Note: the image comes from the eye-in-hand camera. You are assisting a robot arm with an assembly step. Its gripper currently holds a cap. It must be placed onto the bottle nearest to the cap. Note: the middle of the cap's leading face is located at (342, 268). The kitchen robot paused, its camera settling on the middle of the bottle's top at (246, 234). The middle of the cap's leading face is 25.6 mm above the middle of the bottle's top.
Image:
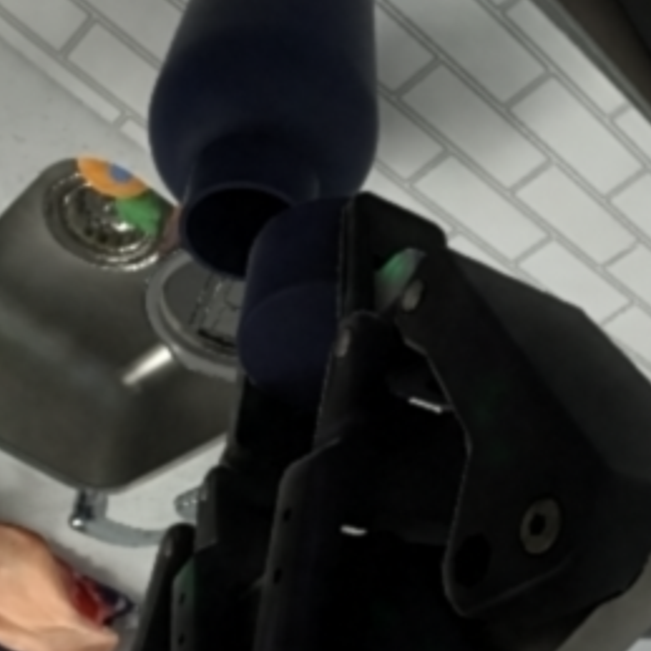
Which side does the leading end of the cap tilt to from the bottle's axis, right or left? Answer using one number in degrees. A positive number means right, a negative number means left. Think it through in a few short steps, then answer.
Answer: Leading end at (342, 268)
10 mm back along its center line: (341, 298)
If it were straight, that would be at (342, 300)
The difference has a component of 1.1 px left
At about 4.6 px/mm, that's 1.1 / 4.6 = 0.2 mm
Its back end leans asin(0.2 / 10) = 1° that way, so its leading end points right
Final answer: 1
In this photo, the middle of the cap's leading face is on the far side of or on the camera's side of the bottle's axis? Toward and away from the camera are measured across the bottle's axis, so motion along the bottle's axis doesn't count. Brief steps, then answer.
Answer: Leading end at (342, 268), bottle at (246, 234)
Gap along the axis ≈ 25.6 mm
Pushed straight on, it lands at (343, 196)
Its miss has a component of 47.5 px towards the camera
Scale that way ≈ 2.88 px/mm
Offset = 47.5 / 2.88 = 16.5 mm
Final answer: Camera's side
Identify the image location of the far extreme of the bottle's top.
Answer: (244, 282)
